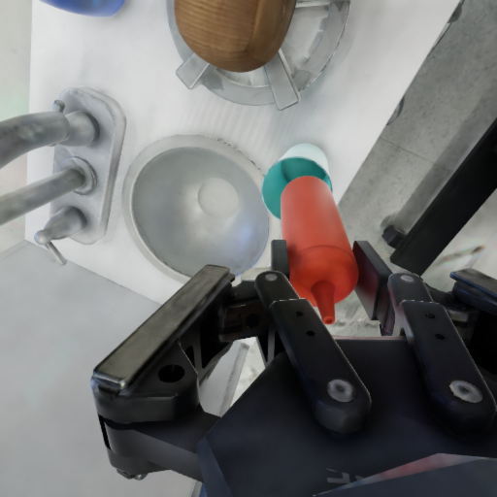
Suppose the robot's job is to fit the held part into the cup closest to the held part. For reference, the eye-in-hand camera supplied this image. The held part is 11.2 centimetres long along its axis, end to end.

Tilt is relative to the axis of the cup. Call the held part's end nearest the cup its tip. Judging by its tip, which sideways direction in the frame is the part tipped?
Left

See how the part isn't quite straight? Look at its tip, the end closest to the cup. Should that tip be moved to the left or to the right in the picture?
Right

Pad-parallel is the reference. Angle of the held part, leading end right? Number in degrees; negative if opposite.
1.5

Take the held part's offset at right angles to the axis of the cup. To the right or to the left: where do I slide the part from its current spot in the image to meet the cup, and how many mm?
To the left, 8 mm

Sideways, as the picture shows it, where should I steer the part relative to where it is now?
Further left

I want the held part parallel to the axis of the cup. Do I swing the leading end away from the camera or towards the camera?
Away

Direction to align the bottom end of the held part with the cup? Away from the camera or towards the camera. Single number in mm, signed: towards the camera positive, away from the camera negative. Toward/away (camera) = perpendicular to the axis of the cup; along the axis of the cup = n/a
1
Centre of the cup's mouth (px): (295, 192)
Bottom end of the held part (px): (305, 199)
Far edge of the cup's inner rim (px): (287, 222)
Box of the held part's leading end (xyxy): [280, 175, 331, 221]
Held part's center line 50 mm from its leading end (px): (313, 238)
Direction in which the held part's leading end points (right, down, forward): [0.06, -0.55, 0.83]
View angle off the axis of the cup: 19.8 degrees
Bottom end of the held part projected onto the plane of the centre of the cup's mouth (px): (306, 196)
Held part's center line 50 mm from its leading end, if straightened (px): (298, 230)
